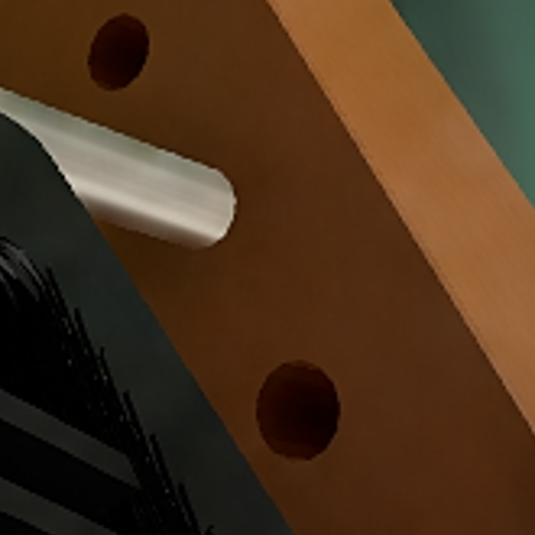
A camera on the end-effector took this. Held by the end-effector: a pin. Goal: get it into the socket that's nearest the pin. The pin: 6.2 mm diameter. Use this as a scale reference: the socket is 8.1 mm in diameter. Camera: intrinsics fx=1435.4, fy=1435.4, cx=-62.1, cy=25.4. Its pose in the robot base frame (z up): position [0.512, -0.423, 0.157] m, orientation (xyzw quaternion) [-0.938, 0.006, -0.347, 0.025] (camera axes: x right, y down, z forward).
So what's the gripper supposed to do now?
Tilt the pin's tail end 4 degrees to the far side, pivoting on its leading end. Shift the pin 13.1 mm toward the bottom of the picture. Then guide it straight in.

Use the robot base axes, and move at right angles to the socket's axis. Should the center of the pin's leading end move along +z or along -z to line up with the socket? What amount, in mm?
-z, 1.6 mm

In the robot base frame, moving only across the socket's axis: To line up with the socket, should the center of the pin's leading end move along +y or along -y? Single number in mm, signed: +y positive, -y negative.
-12.5

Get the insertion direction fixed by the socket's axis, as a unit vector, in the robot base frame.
[0.96, -0.28, 0.00]

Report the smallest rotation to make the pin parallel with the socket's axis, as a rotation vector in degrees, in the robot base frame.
[-1, -4, -1]

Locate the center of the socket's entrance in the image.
[296, 410]

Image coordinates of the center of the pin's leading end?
[204, 209]

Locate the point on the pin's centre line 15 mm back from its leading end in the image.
[79, 166]

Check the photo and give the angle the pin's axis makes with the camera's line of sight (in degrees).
36 degrees

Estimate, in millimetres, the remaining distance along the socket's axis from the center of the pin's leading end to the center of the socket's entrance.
17.0 mm

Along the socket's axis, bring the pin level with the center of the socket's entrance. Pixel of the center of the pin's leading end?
[333, 252]
